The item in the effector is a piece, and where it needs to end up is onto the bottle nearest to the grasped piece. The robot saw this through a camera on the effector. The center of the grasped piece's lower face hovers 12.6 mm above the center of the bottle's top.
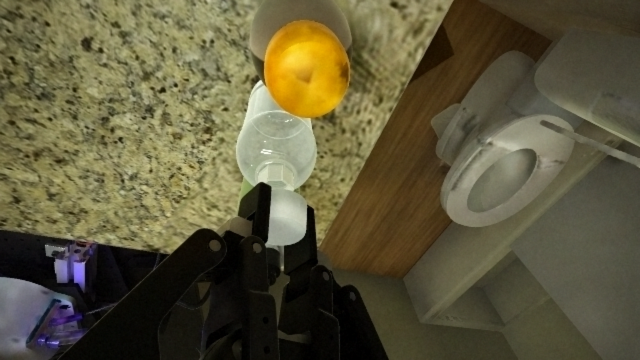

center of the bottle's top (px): (275, 193)
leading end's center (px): (282, 205)
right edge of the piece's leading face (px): (307, 206)
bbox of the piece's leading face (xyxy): [256, 188, 307, 219]
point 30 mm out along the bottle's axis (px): (273, 229)
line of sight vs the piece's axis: 53°
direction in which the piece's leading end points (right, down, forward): [-0.02, -0.74, 0.68]
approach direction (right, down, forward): [-0.10, -0.59, 0.80]
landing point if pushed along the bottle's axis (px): (282, 191)
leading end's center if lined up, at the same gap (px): (274, 207)
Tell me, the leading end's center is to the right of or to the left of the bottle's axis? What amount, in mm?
4.1 mm right
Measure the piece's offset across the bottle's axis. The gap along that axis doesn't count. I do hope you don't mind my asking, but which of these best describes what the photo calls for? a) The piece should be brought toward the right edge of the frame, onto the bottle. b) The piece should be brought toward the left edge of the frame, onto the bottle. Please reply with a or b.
b
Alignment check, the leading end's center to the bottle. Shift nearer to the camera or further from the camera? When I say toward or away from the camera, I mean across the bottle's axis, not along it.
further
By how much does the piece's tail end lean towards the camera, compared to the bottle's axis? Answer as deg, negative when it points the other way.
-12
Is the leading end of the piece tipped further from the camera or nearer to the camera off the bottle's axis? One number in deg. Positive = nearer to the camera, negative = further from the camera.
12
